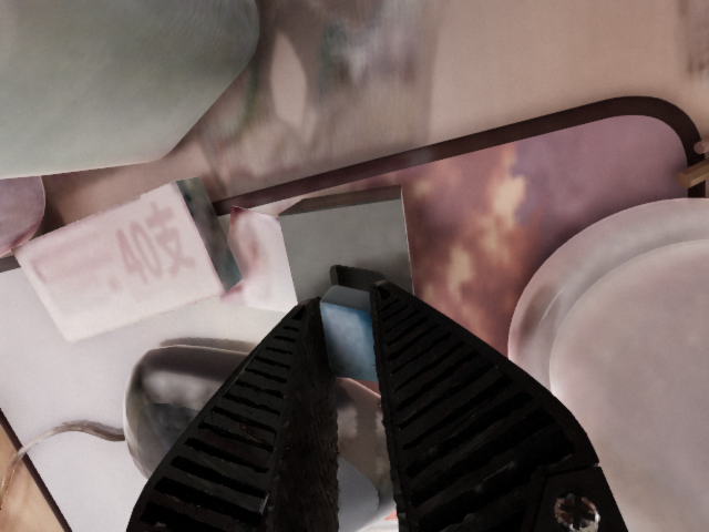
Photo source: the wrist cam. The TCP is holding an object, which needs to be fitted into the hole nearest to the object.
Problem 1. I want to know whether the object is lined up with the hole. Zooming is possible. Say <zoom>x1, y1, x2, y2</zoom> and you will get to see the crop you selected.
<zoom>290, 260, 430, 400</zoom>
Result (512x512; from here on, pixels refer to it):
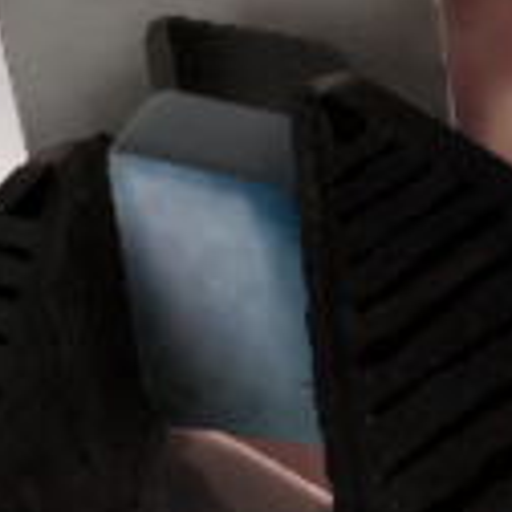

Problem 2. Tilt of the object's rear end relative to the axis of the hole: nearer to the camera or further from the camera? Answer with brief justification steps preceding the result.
If it were straight, the object would be seen about 26° from end-on
It's seen about 21° from end-on
Its rear end leans 26 - 21 = 5° nearer to the camera, so its leading end points further from the camera
So: Nearer

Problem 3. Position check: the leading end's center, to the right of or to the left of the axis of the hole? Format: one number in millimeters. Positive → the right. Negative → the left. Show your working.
Leading end at [257, 217], hole at [270, 156]
Gap along the axis ≈ 10.9 mm
Pushed straight in, it lands at [270, 156]
Its miss has a component of 0.2 px to the right
Scale that way ≈ 12.72 px/mm
Offset = 0.2 / 12.72 = 0.0 mm
So: 0.0

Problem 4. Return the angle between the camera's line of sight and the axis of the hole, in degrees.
24°

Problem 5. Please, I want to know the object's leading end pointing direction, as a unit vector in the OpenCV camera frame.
[0.15, -0.20, 0.97]

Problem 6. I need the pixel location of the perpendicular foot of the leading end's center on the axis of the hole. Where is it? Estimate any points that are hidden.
[257, 217]
